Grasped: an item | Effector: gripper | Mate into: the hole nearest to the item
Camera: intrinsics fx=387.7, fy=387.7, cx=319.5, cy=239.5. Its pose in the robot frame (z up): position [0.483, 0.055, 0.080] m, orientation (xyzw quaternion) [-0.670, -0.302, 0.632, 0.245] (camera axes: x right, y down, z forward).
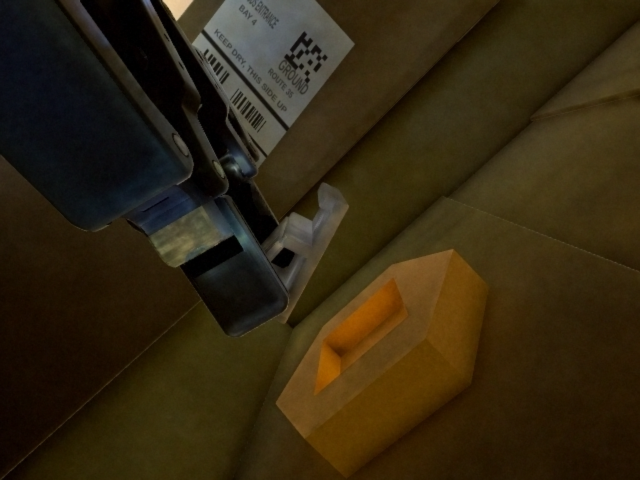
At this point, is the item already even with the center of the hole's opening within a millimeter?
no

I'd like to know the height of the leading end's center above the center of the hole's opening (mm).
35.1

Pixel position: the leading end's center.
[315, 249]

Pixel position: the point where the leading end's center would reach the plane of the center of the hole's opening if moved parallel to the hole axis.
[384, 318]

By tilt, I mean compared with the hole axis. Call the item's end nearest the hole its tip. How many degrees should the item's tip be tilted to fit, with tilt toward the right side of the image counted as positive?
-18°

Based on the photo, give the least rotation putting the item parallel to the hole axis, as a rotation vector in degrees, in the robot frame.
[-18, -4, 0]

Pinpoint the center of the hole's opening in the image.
[358, 329]

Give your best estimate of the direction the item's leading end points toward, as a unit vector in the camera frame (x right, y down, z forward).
[0.88, 0.45, 0.12]

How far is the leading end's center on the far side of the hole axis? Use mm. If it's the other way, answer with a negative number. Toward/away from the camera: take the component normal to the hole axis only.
-12.5

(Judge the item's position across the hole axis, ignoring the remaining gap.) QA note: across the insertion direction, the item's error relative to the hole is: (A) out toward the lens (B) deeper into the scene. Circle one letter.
A

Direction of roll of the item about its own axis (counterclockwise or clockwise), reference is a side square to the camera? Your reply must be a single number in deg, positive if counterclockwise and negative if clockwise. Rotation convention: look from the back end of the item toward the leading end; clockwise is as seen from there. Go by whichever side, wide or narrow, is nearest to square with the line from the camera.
-13

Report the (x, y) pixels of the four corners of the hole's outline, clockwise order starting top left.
[322, 340], [393, 277], [408, 315], [313, 396]

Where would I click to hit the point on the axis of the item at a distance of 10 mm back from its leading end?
[290, 236]

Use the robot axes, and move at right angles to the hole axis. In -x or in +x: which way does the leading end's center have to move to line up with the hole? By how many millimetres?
11.3 mm -x

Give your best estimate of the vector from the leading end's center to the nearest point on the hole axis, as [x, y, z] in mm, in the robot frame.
[-11.3, -11.1, 0.0]

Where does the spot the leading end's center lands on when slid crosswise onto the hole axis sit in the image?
[294, 266]

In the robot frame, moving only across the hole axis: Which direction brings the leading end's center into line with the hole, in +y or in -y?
-y

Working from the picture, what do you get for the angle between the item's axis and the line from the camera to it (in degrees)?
83

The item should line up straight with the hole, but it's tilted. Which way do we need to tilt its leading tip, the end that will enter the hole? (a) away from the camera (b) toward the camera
b

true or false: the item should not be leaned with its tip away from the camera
true
